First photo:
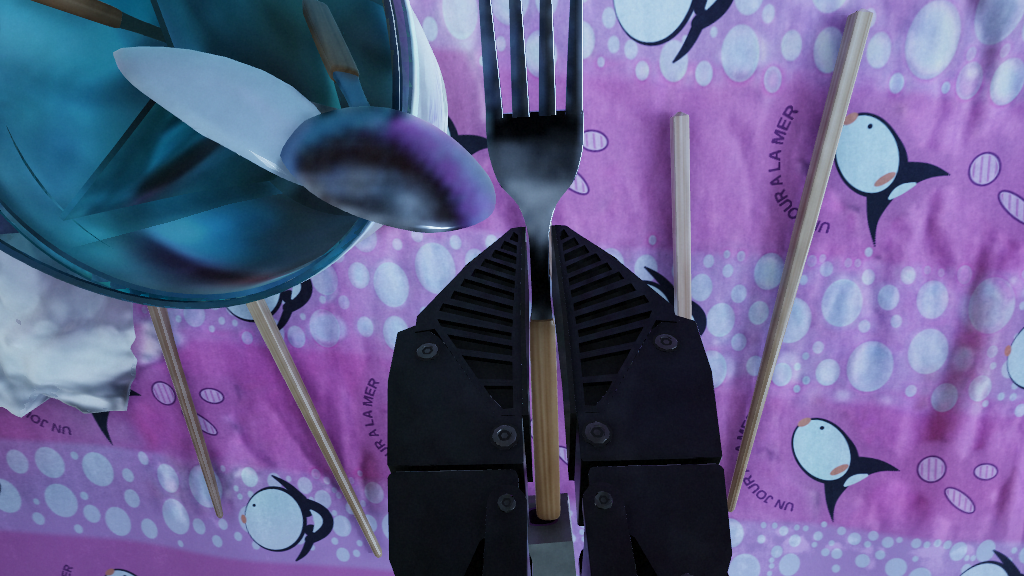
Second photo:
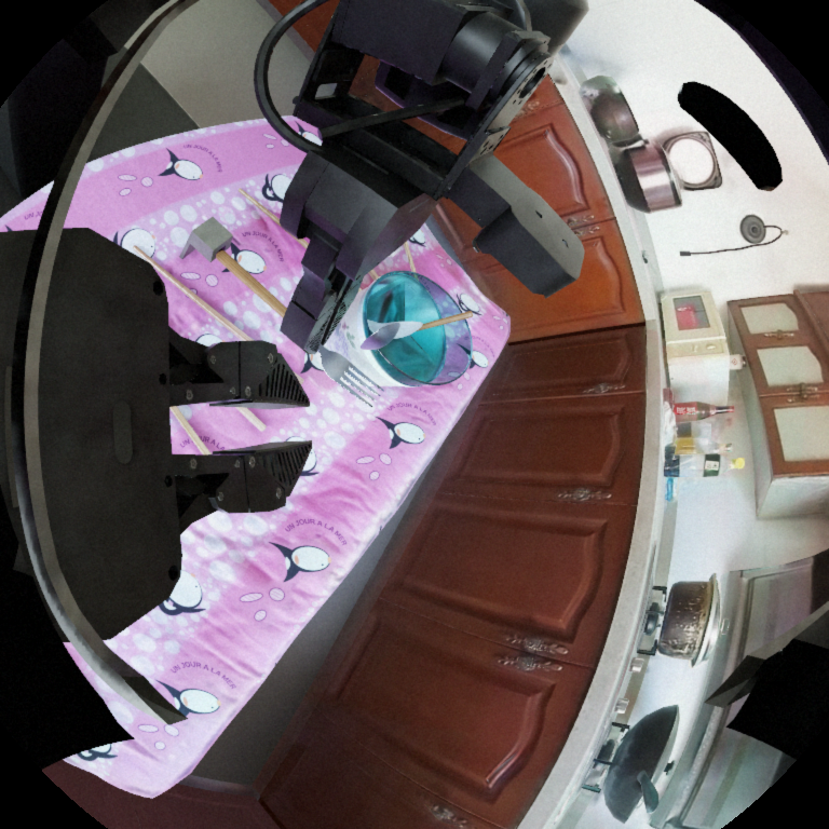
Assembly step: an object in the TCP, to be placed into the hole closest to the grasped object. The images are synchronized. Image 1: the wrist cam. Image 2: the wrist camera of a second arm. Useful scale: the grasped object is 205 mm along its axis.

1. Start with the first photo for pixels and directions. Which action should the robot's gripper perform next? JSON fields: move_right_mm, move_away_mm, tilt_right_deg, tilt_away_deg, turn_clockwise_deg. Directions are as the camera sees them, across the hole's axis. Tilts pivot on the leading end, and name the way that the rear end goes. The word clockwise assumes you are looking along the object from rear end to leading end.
{"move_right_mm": -2.9, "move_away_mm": 0.5, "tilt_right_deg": -3, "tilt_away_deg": 6, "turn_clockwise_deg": 0}
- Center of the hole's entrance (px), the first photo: (541, 516)
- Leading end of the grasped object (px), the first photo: (548, 515)
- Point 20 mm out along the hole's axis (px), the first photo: (537, 483)
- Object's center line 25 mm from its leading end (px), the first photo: (547, 479)
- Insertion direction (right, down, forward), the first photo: [0.12, 0.89, 0.44]
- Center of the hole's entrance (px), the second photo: (220, 251)
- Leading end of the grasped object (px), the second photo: (218, 253)
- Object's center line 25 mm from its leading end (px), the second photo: (235, 268)
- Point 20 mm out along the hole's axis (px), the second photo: (234, 264)
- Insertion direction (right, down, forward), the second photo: [-0.69, -0.63, -0.37]
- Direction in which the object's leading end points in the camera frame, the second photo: [-0.71, -0.65, -0.26]
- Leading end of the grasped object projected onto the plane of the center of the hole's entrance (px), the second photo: (218, 252)
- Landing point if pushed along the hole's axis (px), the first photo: (548, 516)
